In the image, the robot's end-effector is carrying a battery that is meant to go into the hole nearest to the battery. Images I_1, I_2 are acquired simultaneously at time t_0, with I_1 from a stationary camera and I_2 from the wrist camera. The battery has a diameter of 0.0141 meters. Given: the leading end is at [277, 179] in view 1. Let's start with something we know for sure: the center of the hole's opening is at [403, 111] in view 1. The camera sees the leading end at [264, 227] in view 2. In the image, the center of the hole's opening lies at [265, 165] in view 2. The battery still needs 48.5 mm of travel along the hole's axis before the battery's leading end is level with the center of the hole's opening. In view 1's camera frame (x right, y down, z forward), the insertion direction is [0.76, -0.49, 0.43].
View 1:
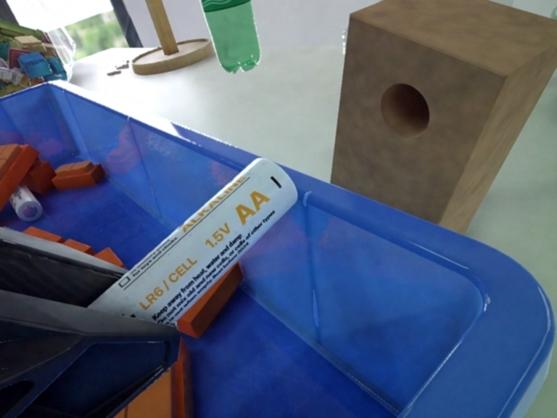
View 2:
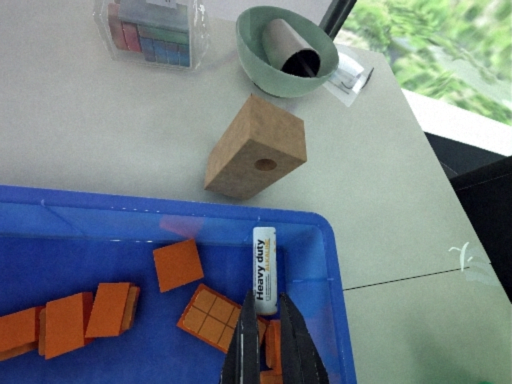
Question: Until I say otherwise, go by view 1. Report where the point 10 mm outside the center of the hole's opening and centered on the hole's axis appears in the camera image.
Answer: [382, 125]
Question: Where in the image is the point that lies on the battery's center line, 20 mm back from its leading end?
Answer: [217, 235]
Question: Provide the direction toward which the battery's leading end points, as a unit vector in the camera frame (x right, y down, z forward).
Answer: [0.66, -0.65, 0.38]
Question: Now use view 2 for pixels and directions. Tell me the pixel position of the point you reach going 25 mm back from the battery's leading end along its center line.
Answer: [264, 268]
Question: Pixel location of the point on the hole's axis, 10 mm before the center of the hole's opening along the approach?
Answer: [265, 176]
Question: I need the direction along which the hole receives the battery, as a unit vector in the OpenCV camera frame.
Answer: [0.03, -0.91, 0.42]
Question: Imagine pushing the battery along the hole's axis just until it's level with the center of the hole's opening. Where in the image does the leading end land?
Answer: [265, 163]
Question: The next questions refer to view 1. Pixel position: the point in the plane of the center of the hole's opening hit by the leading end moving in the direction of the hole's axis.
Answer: [401, 104]
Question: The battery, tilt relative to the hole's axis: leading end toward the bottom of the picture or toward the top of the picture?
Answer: Up
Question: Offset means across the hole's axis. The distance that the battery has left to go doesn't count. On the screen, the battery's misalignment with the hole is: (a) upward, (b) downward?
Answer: (a) upward
